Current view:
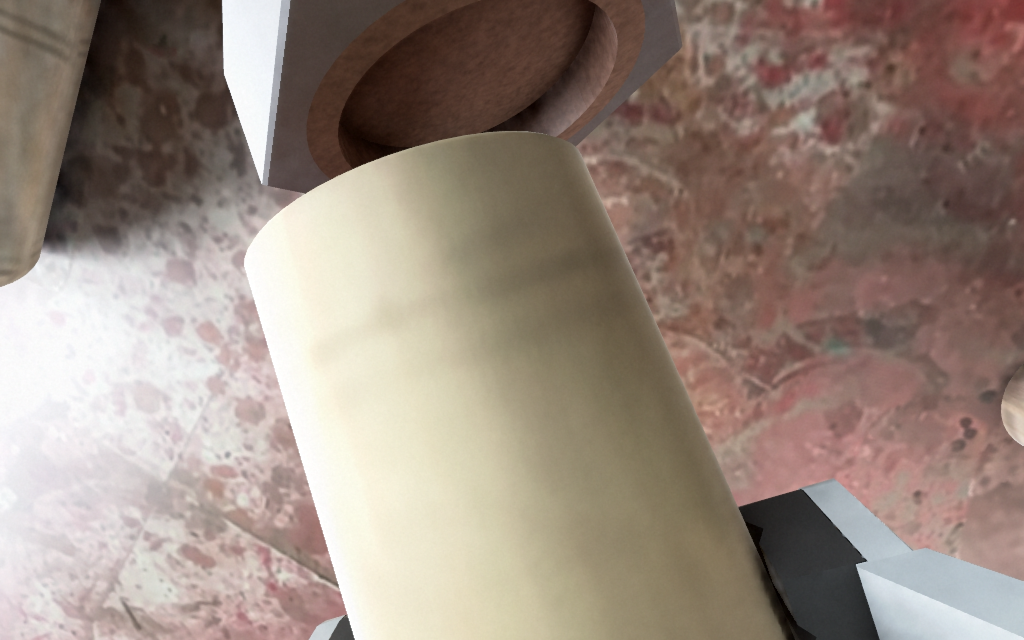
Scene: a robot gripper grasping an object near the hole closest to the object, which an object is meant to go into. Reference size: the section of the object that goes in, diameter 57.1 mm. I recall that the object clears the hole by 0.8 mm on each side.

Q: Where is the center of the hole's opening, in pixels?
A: (482, 115)
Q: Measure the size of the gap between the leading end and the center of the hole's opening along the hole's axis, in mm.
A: 23 mm
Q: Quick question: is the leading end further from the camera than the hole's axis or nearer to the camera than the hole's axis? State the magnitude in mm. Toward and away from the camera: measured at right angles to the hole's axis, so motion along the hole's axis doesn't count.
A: nearer, 14 mm
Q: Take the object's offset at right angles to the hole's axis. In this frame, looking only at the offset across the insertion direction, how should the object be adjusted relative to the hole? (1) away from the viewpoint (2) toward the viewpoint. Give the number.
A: 1
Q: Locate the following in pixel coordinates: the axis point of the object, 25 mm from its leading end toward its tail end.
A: (476, 361)
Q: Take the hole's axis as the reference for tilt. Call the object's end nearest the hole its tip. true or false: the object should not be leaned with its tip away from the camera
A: false
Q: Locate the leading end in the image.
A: (425, 224)
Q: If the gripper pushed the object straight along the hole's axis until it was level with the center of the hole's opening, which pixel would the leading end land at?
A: (381, 107)
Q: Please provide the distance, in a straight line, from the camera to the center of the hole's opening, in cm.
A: 10.2 cm
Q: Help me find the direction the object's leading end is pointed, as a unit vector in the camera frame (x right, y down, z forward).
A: [-0.35, -0.93, 0.05]
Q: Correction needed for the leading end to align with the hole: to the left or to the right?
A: right
